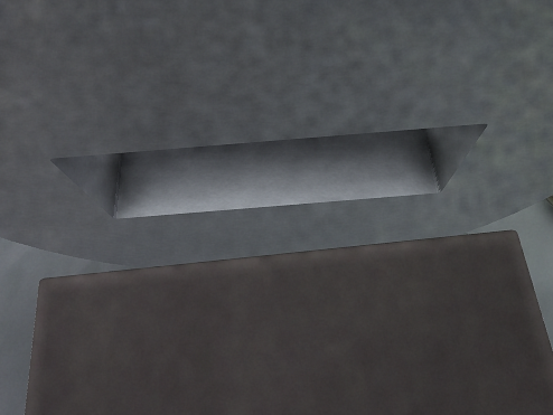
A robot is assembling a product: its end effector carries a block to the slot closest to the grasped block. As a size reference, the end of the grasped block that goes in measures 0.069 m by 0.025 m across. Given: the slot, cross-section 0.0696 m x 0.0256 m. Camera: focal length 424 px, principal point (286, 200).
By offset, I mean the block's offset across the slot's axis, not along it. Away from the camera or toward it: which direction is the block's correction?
Toward the camera.
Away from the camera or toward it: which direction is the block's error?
Away from the camera.
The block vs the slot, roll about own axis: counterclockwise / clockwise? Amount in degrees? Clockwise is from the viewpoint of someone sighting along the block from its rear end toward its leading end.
Counterclockwise, 1 degree
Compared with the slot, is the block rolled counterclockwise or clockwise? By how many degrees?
Counterclockwise, 1 degree
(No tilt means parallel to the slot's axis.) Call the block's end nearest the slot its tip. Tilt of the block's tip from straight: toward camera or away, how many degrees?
Toward, 4°
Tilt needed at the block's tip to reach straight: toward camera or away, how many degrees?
Away, 4°
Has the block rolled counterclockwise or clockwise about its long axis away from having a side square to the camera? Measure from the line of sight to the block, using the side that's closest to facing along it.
Counterclockwise
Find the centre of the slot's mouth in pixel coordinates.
(273, 178)
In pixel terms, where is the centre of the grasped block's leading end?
(281, 269)
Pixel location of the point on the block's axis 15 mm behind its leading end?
(290, 363)
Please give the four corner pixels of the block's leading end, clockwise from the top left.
(36, 277), (518, 227), (459, 263), (111, 299)
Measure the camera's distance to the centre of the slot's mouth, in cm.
7.9 cm
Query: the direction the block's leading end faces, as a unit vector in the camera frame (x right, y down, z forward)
[-0.09, -0.93, 0.35]
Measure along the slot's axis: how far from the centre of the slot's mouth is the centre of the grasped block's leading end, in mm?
17.1 mm
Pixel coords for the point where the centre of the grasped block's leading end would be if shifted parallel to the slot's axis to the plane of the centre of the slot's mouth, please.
(275, 180)
